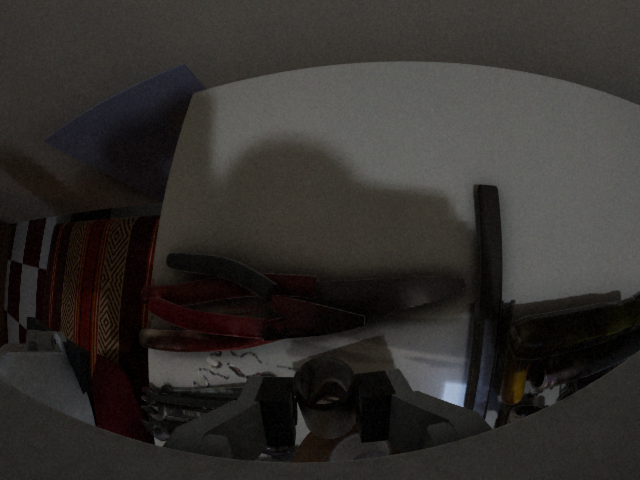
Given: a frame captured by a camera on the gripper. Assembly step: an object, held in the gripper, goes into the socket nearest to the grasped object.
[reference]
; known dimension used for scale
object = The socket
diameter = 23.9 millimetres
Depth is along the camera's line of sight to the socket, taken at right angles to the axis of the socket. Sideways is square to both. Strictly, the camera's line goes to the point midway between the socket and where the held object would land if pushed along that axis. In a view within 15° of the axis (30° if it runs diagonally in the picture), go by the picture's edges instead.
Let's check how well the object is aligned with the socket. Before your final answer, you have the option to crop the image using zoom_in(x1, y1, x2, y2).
zoom_in(260, 300, 440, 480)
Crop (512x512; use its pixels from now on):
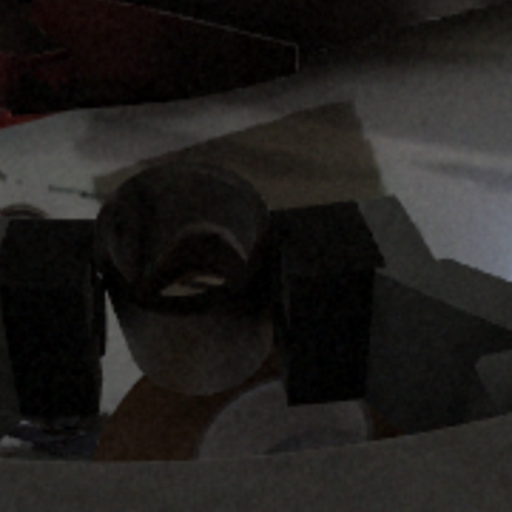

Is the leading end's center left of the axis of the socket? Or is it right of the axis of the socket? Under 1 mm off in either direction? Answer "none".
none

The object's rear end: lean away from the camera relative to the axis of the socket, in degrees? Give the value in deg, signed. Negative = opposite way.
-20

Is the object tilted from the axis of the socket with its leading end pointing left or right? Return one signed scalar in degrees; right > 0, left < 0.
-9

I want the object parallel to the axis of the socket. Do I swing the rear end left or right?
left

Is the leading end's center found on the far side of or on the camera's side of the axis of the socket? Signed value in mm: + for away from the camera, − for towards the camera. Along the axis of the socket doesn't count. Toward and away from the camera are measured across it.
+13.7
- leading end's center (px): [200, 329]
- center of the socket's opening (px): [280, 446]
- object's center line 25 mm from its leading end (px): [182, 237]
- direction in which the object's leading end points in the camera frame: [0.11, 0.88, 0.47]

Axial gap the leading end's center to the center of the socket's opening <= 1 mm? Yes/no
no
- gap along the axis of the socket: 15.2 mm
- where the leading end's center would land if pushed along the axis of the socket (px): [238, 386]
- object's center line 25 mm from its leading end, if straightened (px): [124, 206]
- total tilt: 22 deg
